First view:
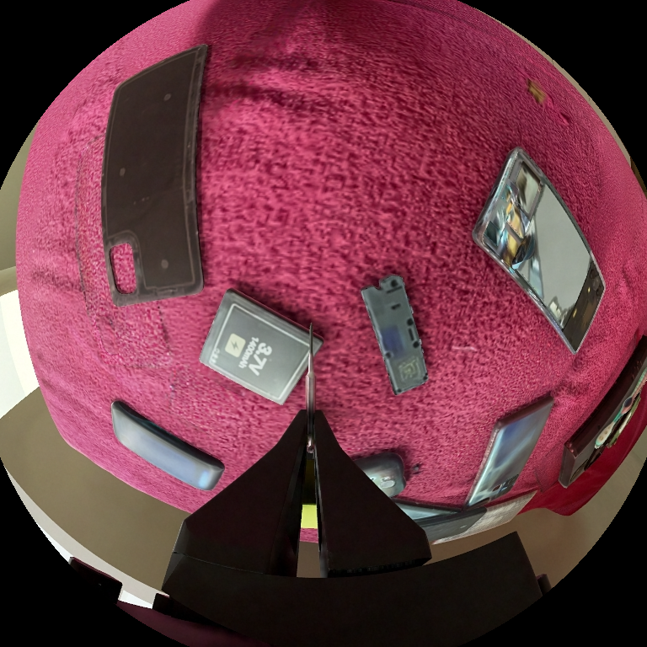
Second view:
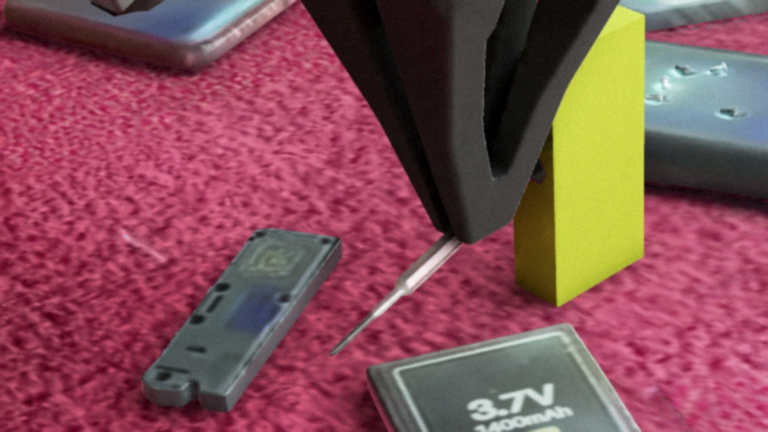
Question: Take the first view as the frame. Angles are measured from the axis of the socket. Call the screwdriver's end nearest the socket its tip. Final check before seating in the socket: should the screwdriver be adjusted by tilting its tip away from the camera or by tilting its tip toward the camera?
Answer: It should be adjusted by tilting its tip 13° away from the camera.

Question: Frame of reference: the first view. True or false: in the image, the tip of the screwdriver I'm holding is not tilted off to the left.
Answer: True
